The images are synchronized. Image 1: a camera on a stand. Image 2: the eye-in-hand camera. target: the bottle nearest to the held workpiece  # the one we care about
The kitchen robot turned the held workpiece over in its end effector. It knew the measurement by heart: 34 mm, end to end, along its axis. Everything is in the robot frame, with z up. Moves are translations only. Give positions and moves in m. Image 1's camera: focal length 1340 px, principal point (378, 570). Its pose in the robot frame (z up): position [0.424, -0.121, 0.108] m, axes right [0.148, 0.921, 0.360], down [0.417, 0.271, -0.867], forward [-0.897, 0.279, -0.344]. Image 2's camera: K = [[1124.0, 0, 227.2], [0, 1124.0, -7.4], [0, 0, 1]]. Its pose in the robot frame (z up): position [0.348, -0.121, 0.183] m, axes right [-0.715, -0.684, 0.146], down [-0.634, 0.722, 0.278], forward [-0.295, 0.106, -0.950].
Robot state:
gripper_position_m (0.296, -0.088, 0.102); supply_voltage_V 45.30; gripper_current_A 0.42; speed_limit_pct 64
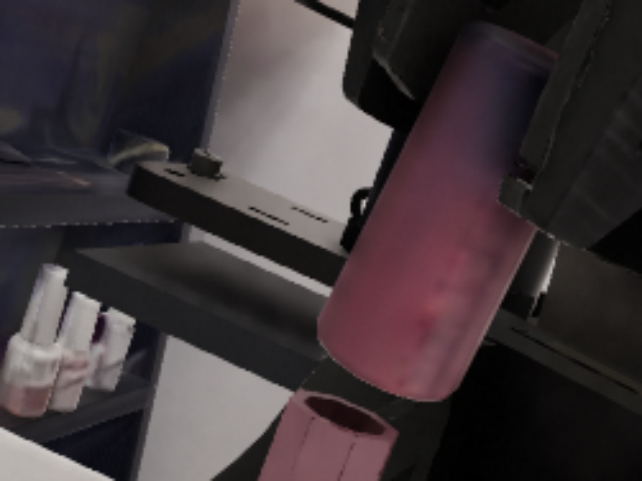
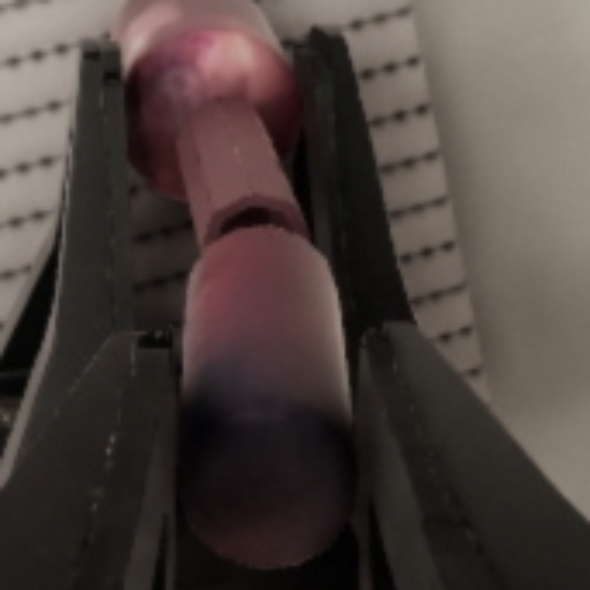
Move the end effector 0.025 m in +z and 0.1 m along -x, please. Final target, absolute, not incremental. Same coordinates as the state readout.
(0.196, -0.088, 0.127)
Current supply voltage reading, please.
45.30 V
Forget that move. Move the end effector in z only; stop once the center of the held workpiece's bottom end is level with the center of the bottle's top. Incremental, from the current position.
(0.000, 0.000, -0.006)
